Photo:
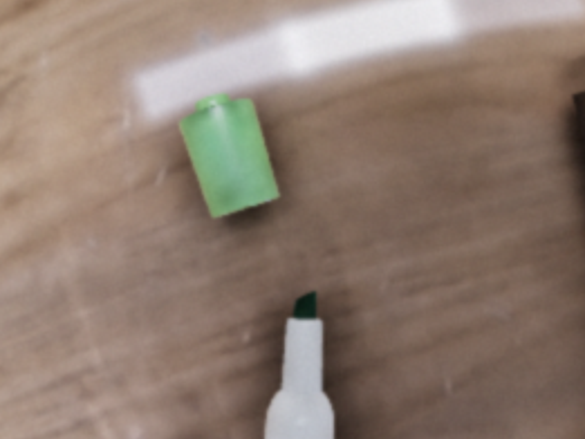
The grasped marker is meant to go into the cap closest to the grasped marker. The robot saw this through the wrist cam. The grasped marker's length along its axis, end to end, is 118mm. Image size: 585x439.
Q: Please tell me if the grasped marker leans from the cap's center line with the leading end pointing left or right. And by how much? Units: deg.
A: Right, 20°

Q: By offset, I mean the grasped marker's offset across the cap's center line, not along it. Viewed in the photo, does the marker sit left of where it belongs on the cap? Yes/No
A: No

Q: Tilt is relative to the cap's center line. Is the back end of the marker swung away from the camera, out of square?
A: No

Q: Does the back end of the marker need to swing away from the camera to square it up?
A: Yes

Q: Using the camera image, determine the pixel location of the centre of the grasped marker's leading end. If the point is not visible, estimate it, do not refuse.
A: [309, 290]

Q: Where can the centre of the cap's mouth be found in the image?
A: [245, 207]

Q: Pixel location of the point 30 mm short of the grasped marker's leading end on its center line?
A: [303, 420]

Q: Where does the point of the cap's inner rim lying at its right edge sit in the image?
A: [266, 201]

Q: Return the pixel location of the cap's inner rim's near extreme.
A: [245, 207]

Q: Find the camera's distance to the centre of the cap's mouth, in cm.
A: 14.3 cm

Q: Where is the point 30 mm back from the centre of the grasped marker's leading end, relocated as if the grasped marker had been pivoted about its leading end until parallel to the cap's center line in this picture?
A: [345, 410]

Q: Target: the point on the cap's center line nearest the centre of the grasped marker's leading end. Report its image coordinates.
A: [275, 300]

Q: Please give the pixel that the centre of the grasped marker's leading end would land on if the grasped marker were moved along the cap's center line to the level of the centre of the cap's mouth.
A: [280, 196]
